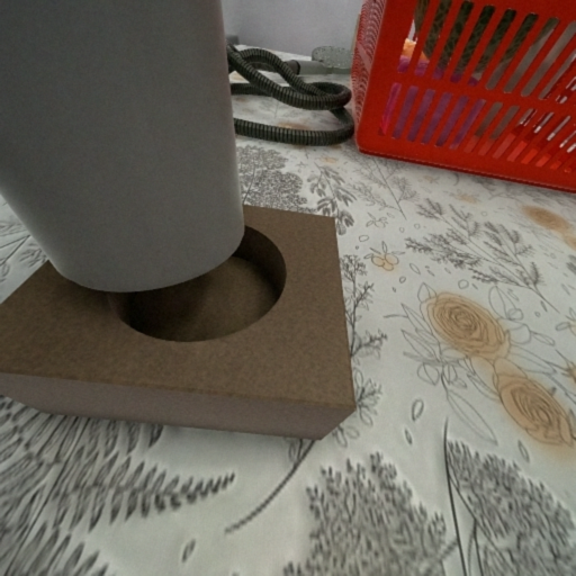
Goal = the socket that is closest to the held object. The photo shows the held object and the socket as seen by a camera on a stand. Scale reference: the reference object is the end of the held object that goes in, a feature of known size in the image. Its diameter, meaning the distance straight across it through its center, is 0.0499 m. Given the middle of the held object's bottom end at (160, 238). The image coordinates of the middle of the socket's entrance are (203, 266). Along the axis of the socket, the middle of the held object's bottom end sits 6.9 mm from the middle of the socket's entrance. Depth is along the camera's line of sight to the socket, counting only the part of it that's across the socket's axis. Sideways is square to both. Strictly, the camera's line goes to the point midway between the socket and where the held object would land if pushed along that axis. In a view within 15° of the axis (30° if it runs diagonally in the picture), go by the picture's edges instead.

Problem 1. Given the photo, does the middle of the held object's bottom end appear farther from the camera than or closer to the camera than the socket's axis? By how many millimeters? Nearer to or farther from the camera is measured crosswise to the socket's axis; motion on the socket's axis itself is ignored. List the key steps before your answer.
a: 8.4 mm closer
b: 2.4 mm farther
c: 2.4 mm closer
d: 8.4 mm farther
Leading end at (160, 238), socket at (203, 266)
Gap along the axis ≈ 6.9 mm
Pushed straight in, it lands at (166, 255)
Its miss has a component of 17.9 px farther from the camera
Scale that way ≈ 2.13 px/mm
Offset = 17.9 / 2.13 = 8.4 mm
=> d
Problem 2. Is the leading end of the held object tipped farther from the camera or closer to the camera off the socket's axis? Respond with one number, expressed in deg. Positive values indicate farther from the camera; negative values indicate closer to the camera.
-9
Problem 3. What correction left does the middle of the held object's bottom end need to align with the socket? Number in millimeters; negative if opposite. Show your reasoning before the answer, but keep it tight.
Leading end at (160, 238), socket at (203, 266)
Gap along the axis ≈ 6.9 mm
Pushed straight in, it lands at (166, 255)
Its miss has a component of 32.9 px left
Scale that way ≈ 3.37 px/mm
Offset = 32.9 / 3.37 = 9.8 mm
=> -9.8
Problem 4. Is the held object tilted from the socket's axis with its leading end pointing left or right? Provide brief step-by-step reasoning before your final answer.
Leading end at (160, 238)
30 mm back along its center line: (117, 117)
If it were straight, that would be at (122, 122)
The difference has a component of 5.1 px left
At about 5.36 px/mm, that's 5.1 / 5.36 = 1.0 mm
Its top leans asin(1.0 / 30) = 2° that way, so its leading end points right
=> right
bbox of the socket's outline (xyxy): [106, 218, 286, 341]
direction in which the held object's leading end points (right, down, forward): [-0.02, 0.75, 0.66]
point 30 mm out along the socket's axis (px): (185, 170)
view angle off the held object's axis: 63°
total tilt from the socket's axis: 9°
